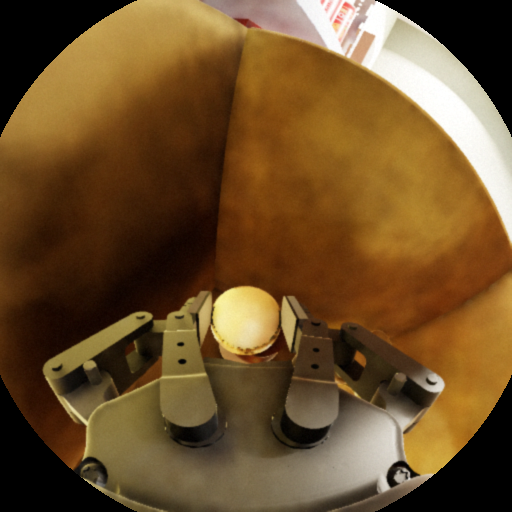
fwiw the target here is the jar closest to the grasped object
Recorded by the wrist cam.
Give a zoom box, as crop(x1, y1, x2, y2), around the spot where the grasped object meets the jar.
crop(130, 240, 310, 420)
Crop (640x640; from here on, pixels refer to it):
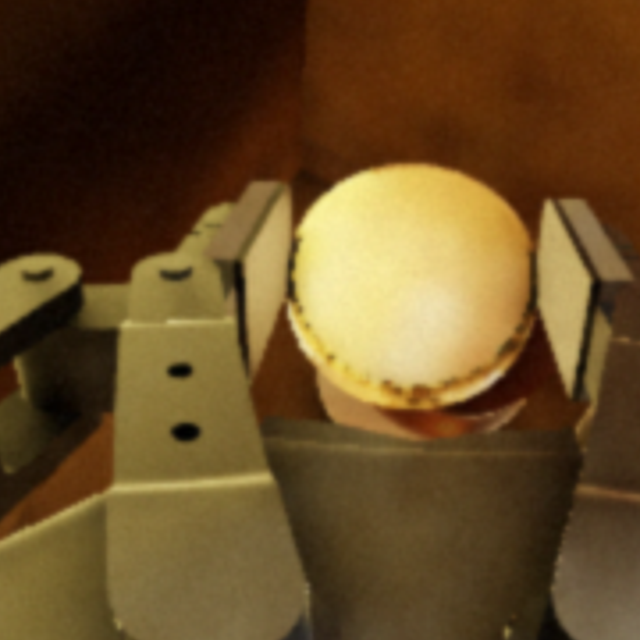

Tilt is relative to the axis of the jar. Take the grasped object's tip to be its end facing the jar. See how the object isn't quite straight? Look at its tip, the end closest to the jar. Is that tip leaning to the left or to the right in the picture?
Right

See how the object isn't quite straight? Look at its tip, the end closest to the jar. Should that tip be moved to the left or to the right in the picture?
Left
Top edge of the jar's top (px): [477, 227]
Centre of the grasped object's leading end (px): [411, 289]
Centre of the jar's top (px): [479, 314]
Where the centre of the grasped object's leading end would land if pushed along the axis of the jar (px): [401, 301]
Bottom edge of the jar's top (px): [480, 409]
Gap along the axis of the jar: 8.4 mm
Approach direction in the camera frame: [-0.31, 0.60, 0.73]
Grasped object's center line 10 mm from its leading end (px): [413, 271]
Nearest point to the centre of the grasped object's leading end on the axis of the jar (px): [493, 303]
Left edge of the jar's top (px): [383, 304]

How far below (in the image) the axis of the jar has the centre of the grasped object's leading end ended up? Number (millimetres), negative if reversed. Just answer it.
-1.2
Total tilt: 14°
